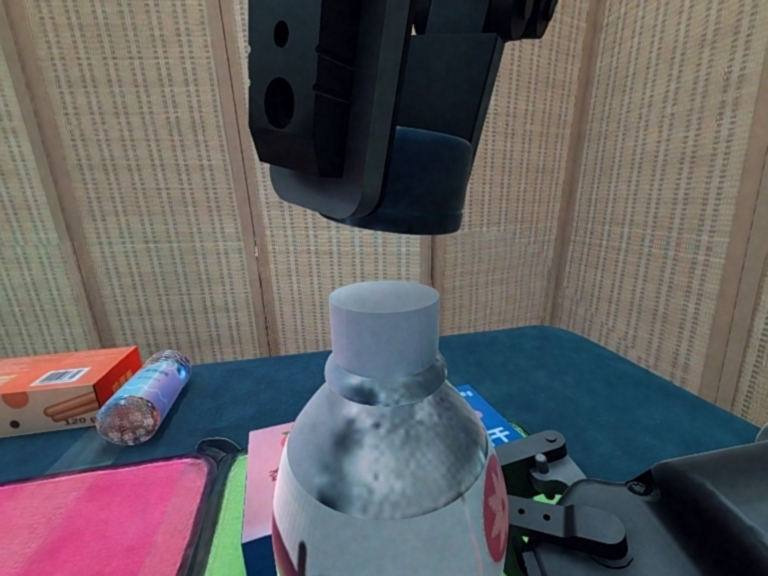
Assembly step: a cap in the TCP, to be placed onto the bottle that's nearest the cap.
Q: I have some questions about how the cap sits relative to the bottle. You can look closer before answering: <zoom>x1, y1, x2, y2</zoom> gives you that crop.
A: <zoom>270, 80, 520, 330</zoom>
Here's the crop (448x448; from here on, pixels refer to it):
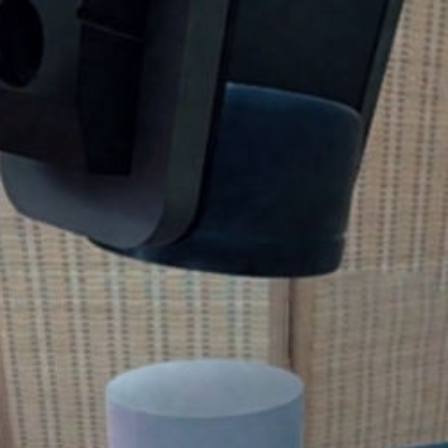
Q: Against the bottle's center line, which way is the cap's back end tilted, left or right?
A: right
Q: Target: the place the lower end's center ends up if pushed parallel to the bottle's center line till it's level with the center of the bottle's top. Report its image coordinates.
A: (214,385)
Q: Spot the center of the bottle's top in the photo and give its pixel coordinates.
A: (204,382)
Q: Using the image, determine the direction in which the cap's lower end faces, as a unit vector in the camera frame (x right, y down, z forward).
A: [-0.12, 0.93, 0.35]
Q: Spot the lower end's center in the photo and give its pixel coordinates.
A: (213,250)
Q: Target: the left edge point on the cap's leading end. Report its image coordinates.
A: (87,236)
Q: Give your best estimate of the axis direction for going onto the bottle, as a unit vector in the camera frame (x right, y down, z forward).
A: [0.01, 0.96, 0.27]
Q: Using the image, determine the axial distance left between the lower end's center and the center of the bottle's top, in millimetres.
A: 18 mm
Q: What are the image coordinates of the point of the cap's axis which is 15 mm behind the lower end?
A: (229,122)
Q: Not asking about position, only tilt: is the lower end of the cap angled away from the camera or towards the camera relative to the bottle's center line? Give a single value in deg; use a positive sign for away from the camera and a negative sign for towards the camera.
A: 5
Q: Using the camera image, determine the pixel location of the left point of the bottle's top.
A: (105,383)
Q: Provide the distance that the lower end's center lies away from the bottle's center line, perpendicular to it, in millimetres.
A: 2 mm
